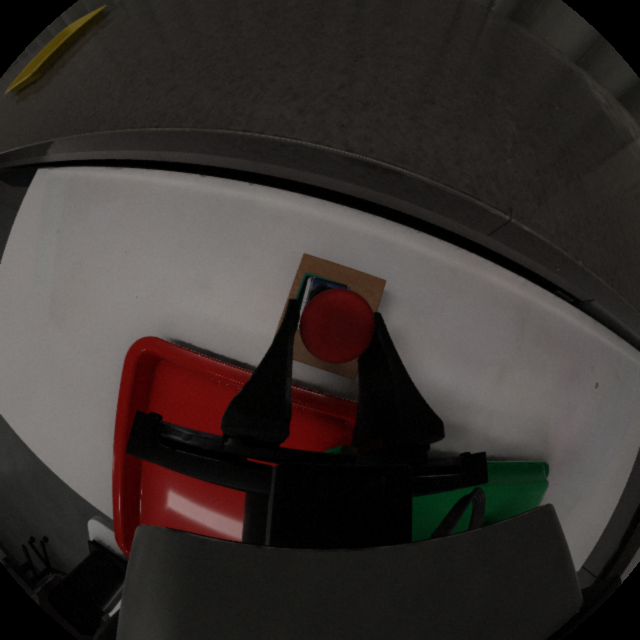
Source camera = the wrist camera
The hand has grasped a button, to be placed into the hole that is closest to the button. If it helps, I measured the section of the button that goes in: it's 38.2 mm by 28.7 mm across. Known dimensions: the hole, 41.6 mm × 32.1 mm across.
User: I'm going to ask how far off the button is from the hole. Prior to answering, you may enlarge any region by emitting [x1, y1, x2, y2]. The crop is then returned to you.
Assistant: [230, 220, 400, 390]
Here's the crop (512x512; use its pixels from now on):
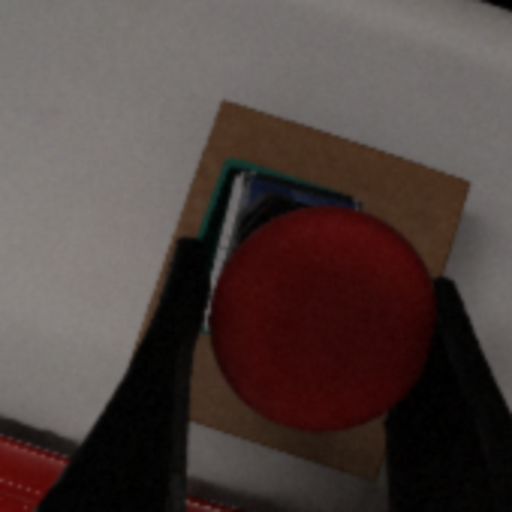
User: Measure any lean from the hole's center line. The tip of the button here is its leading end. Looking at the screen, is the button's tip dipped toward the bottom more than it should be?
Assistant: No
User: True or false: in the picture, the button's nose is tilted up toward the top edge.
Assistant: True
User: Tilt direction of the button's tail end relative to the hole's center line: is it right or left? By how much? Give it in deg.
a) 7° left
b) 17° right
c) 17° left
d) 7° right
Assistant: d
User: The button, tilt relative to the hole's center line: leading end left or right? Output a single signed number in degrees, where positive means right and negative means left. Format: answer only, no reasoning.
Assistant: -7
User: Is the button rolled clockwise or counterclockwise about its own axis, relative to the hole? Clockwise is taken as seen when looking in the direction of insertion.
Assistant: Counterclockwise
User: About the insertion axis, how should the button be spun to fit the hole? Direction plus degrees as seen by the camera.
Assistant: CW 5°
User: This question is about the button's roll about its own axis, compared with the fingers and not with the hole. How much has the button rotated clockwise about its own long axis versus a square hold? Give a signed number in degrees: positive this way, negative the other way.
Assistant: +3
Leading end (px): [275, 255]
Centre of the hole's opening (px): [260, 258]
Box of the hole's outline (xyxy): [175, 163, 345, 355]
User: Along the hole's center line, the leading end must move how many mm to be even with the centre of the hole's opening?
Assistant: Hard to tell from nearly end-on: roughly 1 to 23 mm. A look from the side would settle it.
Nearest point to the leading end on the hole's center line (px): [260, 253]
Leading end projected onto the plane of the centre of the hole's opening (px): [275, 260]
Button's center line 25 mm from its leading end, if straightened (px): [275, 239]
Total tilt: 18°
